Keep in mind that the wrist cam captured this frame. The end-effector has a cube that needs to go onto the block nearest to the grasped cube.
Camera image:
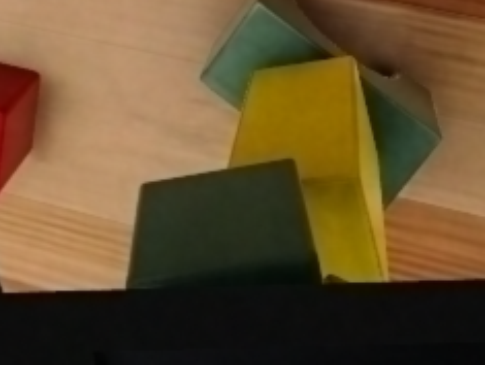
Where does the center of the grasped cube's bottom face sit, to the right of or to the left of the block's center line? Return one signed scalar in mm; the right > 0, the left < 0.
-14

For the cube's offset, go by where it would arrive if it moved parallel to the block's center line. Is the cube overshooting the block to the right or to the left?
left

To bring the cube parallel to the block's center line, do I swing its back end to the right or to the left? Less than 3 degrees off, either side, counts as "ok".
Left

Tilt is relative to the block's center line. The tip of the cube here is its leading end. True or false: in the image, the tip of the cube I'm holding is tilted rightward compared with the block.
False

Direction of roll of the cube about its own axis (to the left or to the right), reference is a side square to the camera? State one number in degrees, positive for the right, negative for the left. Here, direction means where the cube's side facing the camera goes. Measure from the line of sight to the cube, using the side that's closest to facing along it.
-6.9

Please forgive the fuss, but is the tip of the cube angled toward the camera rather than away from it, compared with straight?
No

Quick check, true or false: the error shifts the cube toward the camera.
True

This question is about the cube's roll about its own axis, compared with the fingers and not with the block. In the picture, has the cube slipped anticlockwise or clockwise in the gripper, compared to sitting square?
anticlockwise

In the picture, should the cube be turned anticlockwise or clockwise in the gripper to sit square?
clockwise

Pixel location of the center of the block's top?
[303, 253]

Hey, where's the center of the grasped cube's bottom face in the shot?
[230, 244]

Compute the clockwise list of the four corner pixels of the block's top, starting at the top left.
[218, 191], [358, 175], [392, 317], [250, 328]

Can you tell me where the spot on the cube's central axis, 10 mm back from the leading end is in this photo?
[233, 280]

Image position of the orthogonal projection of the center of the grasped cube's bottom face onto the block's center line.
[299, 304]

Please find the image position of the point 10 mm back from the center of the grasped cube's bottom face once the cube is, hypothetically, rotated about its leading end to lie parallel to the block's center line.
[222, 280]

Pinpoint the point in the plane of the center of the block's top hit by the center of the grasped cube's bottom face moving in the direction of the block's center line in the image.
[240, 199]
